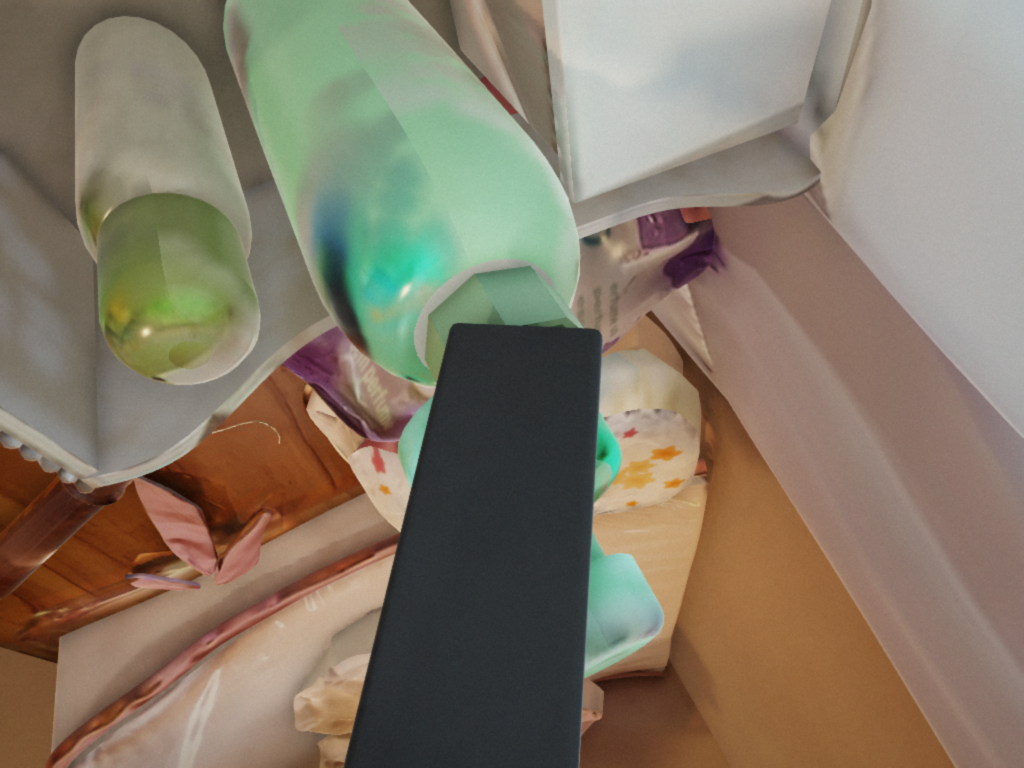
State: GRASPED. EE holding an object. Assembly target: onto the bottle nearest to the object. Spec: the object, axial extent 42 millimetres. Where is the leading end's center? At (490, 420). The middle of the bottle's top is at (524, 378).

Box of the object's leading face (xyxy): [396, 355, 576, 476]
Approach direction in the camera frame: [-0.41, -0.70, 0.58]
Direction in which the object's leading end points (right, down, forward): [-0.41, -0.75, 0.51]
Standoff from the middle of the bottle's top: 3.8 mm
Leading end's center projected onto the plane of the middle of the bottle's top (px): (481, 404)

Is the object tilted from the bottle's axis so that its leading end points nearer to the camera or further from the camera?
Nearer

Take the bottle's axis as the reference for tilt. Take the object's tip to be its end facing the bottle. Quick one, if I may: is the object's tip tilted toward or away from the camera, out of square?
Toward

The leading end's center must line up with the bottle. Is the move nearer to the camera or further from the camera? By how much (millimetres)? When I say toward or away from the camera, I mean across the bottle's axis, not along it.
0.6 mm nearer

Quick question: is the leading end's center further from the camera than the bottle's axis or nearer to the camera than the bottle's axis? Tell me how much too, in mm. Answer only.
0.6 mm further
